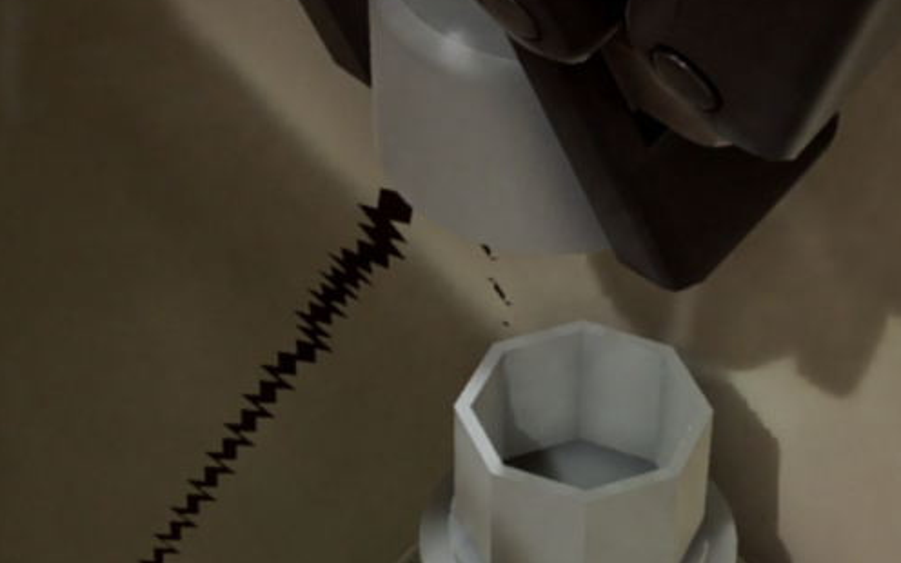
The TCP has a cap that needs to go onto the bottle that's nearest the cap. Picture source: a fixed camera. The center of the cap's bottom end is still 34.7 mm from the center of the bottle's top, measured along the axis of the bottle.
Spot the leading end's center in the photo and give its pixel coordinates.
[550, 134]
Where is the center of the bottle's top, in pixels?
[585, 407]
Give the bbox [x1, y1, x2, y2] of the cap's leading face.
[374, 23, 723, 254]
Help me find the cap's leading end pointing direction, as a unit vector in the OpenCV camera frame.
[-0.10, 0.65, 0.75]
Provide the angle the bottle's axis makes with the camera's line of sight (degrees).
45 degrees
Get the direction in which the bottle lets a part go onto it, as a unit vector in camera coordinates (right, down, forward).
[-0.10, 0.67, 0.74]
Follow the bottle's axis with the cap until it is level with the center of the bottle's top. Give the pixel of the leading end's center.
[542, 417]
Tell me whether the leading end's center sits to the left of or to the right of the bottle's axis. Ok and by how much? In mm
left, 4.1 mm
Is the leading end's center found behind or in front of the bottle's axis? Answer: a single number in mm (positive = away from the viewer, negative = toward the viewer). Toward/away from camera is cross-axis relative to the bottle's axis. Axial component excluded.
-1.6
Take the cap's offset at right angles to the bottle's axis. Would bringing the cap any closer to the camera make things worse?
Yes
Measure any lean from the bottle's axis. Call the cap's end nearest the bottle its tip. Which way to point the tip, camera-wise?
Toward the camera.
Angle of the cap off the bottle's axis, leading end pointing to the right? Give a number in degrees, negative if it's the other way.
0
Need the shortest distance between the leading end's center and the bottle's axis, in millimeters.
4.3 mm
